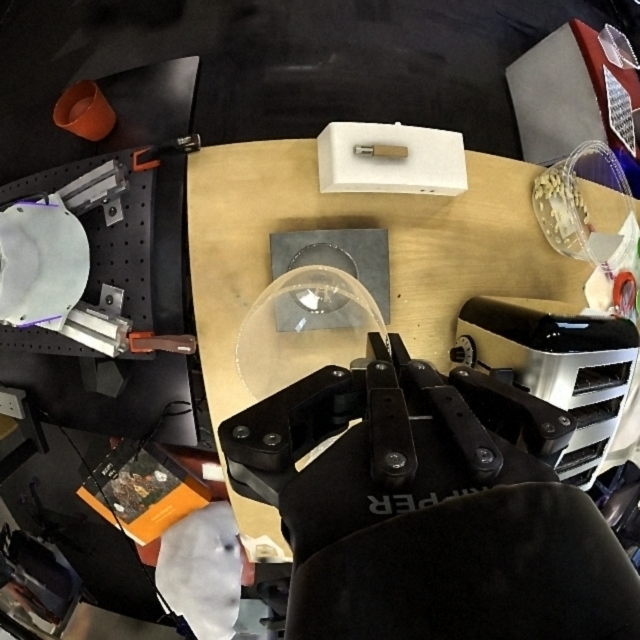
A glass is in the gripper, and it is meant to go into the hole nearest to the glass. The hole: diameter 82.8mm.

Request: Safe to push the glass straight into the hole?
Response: No. Tilt the glass's back end 7 degrees right and 7 degrees up in the image, pivoting on its leading end. Then slide it straight in.
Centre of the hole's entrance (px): (322, 278)
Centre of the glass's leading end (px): (323, 279)
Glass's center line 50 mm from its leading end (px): (321, 289)
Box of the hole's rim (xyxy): [286, 243, 357, 313]
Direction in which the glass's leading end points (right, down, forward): [0.04, -0.32, 0.95]

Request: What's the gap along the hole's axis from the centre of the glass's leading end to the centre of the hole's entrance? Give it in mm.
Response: Can't tell exactly when looking along the axis: probably 0 to 24 mm. A side view would settle it.
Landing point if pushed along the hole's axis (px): (322, 278)
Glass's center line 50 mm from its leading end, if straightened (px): (327, 282)
